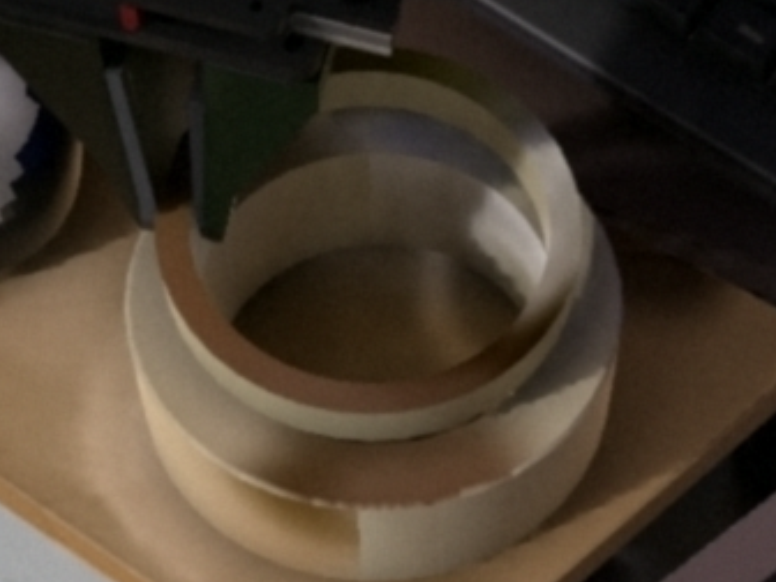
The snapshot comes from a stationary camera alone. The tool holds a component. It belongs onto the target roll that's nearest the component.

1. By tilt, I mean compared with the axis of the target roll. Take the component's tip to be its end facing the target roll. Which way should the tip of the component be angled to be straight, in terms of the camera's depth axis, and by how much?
Toward the camera, 7°
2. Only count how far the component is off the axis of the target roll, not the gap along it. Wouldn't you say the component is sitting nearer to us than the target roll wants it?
No
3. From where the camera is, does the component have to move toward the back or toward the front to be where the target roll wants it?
front
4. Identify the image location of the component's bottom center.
[374, 253]
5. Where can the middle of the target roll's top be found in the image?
[380, 293]
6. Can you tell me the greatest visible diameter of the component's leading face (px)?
414 px
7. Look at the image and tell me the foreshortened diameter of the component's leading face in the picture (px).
358 px
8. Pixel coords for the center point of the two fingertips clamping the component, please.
[194, 184]
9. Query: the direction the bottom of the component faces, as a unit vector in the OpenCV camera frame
[-0.21, 0.38, 0.90]
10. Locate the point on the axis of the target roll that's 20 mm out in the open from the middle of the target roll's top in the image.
[379, 243]
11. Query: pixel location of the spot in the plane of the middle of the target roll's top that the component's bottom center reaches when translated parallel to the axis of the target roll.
[375, 272]
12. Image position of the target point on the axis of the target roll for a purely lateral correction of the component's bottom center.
[380, 273]
